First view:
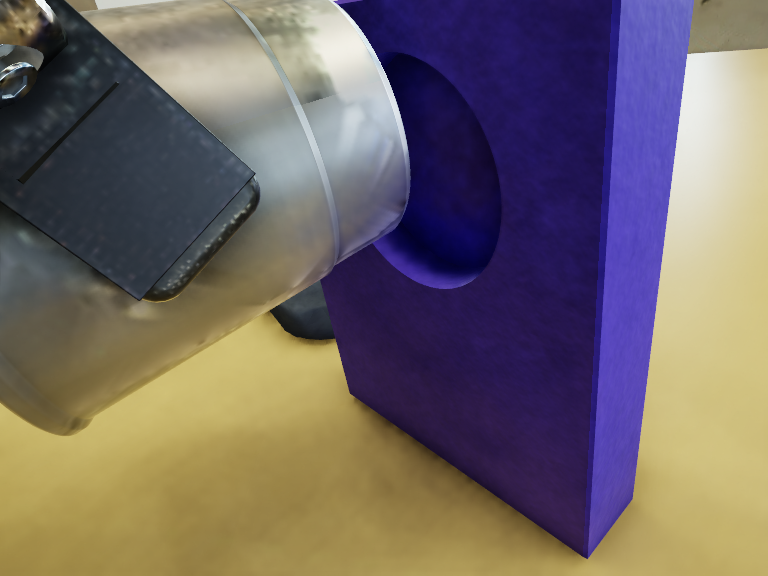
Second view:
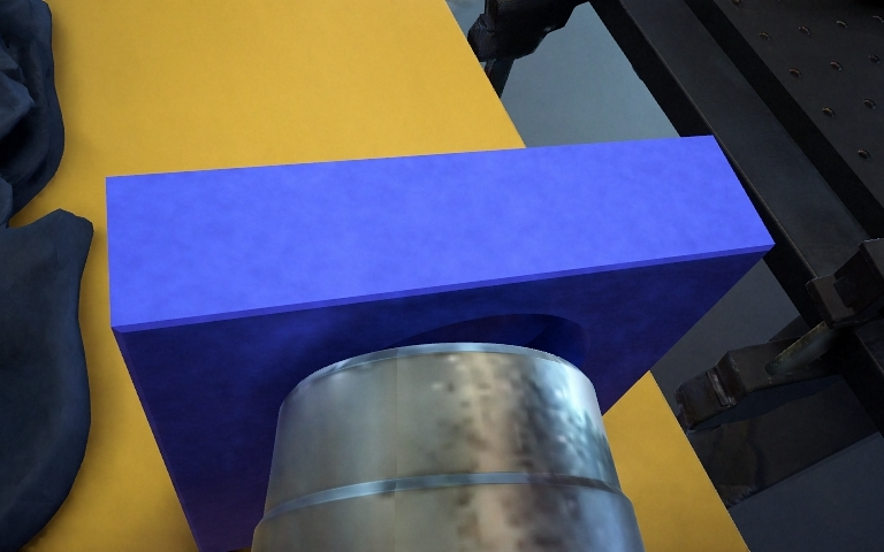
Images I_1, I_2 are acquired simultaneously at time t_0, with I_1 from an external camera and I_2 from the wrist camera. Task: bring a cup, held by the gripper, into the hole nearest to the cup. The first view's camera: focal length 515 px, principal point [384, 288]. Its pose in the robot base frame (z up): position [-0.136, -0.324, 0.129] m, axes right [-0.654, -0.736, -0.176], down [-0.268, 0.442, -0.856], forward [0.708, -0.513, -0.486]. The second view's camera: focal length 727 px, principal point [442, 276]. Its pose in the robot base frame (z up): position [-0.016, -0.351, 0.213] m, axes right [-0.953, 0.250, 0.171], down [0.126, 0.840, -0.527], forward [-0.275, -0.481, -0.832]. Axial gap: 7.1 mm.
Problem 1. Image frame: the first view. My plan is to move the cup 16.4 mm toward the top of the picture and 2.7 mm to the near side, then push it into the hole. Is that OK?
No. That move goes the wrong way. Tilt the cup's tail end 11° to the near side, pivoting on its leading end. Move the cup 16.4 mm toward the bottom of the picture and 2.7 mm to the near side. Then guide it straight in.
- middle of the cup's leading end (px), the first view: [347, 121]
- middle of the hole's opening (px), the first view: [407, 181]
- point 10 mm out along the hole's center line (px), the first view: [373, 197]
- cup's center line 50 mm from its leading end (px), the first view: [108, 216]
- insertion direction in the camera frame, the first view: [0.74, -0.44, 0.51]
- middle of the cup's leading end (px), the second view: [436, 399]
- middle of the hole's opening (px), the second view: [454, 387]
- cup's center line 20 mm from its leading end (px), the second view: [445, 533]
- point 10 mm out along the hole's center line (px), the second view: [469, 439]
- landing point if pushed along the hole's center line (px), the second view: [425, 358]
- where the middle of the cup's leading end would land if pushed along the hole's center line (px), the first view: [372, 112]

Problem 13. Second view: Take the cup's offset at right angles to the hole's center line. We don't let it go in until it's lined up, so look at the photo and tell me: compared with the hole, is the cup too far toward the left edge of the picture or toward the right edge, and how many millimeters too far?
Toward the left edge, 3.4 mm
